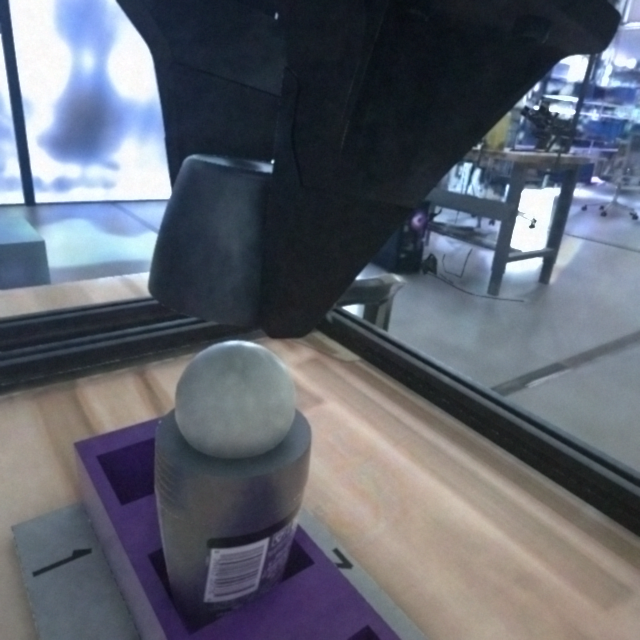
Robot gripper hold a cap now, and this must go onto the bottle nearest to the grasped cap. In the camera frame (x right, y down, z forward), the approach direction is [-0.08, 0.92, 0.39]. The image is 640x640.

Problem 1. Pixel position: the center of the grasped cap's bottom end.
(241, 292)
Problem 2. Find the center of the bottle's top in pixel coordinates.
(237, 347)
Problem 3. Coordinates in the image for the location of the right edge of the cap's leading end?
(329, 301)
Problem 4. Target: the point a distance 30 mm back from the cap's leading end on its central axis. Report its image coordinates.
(255, 170)
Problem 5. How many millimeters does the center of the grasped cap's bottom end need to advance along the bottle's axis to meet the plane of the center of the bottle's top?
16.7 mm
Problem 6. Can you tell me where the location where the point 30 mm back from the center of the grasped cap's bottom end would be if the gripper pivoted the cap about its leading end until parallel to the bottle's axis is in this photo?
(243, 169)
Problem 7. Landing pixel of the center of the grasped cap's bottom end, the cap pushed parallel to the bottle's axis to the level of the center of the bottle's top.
(241, 352)
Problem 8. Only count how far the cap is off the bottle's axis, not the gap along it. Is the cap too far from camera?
No
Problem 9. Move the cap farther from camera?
Yes
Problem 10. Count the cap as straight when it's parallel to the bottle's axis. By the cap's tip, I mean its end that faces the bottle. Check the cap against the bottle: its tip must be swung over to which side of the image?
Right
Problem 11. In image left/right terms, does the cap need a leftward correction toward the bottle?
Yes
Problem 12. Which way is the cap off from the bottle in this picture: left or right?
right
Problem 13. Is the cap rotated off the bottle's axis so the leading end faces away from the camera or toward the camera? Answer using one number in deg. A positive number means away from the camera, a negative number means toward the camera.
-1
